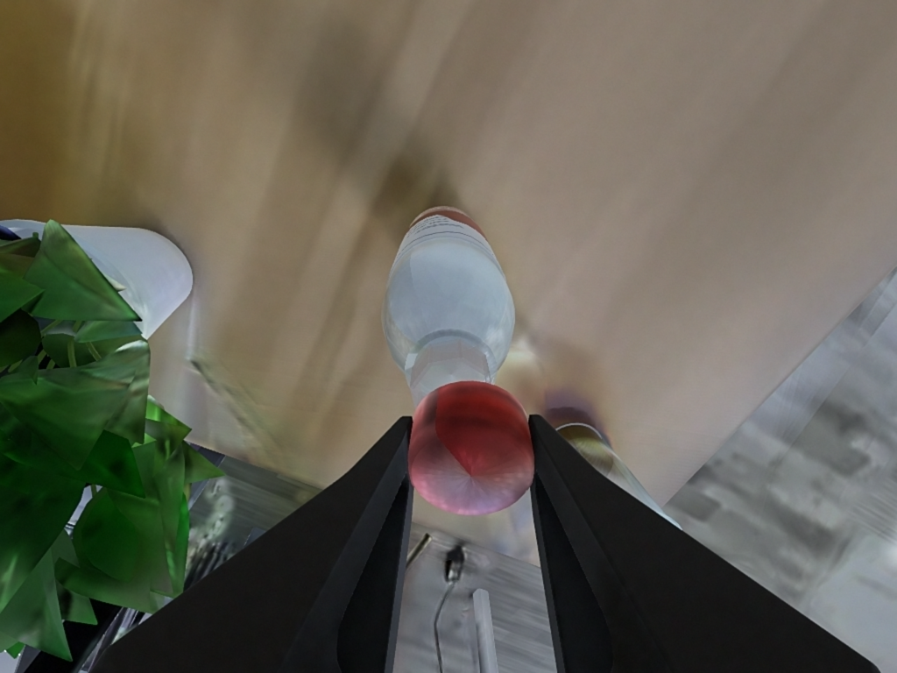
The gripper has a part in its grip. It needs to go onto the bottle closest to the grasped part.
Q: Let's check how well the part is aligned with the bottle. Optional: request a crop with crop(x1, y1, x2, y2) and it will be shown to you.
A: crop(400, 310, 610, 520)
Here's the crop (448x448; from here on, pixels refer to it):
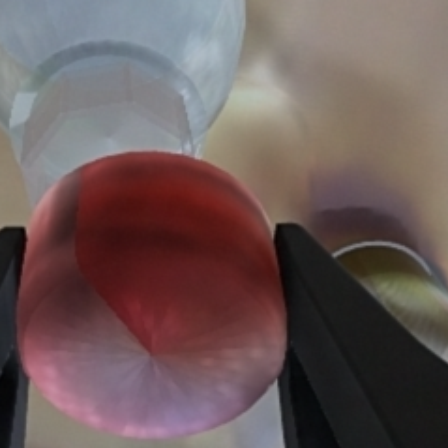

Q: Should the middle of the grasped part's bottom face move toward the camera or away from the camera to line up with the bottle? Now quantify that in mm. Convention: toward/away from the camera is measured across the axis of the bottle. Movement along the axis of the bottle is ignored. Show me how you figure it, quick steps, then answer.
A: Leading end at (150, 251), bottle at (110, 181)
Gap along the axis ≈ 16.8 mm
Pushed straight on, it lands at (141, 181)
Its miss has a component of 2.9 px away from the camera
Scale that way ≈ 5.79 px/mm
Offset = 2.9 / 5.79 = 0.5 mm
=> toward, 0.5 mm

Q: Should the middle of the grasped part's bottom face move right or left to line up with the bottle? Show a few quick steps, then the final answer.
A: Leading end at (150, 251), bottle at (110, 181)
Gap along the axis ≈ 16.8 mm
Pushed straight on, it lands at (141, 181)
Its miss has a component of 30.8 px right
Scale that way ≈ 6.79 px/mm
Offset = 30.8 / 6.79 = 4.5 mm
=> left

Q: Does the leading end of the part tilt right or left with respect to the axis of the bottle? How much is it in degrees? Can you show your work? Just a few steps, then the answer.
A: Leading end at (150, 251)
10 mm back along its center line: (151, 308)
If it were straight, that would be at (156, 301)
The difference has a component of 5.1 px left
At about 8.3 px/mm, that's 5.1 / 8.3 = 0.6 mm
Its tail end leans asin(0.6 / 10) = 3° that way, so its leading end points right
=> right, 3°

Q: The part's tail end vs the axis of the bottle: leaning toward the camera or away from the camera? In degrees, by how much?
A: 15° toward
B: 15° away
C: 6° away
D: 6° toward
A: C

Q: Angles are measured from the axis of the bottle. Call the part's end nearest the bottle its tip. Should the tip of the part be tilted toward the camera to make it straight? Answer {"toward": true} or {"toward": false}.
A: {"toward": false}
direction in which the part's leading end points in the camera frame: [0.03, -0.51, 0.86]
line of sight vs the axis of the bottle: 32°
